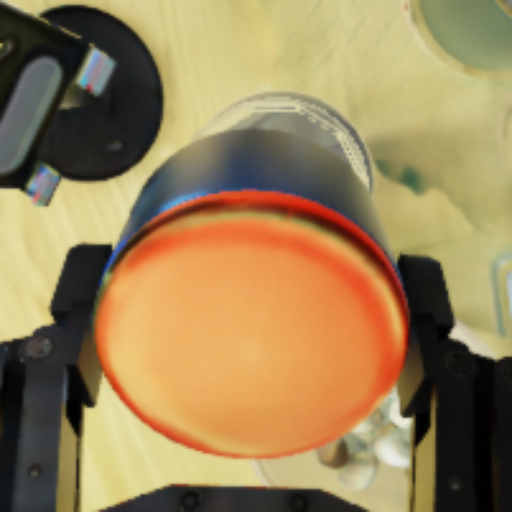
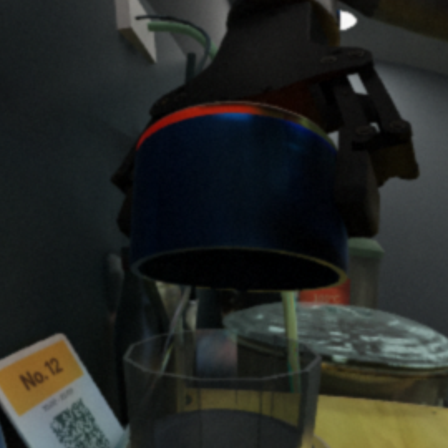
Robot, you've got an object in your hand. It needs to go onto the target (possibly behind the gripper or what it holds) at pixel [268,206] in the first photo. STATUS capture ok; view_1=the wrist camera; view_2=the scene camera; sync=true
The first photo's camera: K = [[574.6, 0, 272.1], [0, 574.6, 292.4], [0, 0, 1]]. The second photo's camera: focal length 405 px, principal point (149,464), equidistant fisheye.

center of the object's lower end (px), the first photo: (255,253)
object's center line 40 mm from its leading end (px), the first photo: (251,348)
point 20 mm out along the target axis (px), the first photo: (261,216)
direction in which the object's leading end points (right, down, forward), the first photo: [-0.01, -0.51, 0.86]
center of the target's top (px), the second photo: (222,348)
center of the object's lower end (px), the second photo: (238,274)
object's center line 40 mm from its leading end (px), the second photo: (237,154)
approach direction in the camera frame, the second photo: [0.07, 0.86, 0.51]
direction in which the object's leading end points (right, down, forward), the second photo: [-0.02, 0.96, 0.27]
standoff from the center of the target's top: 21 mm
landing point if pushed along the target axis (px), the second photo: (239,342)
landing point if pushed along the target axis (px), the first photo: (263,238)
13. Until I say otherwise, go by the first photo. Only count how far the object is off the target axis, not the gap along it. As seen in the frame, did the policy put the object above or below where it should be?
Below
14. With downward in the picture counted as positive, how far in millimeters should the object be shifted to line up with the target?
-9 mm
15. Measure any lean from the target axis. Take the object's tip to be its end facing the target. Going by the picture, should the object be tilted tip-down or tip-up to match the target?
tip-down
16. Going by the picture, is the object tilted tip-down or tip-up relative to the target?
tip-up
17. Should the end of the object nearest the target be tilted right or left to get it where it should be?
right
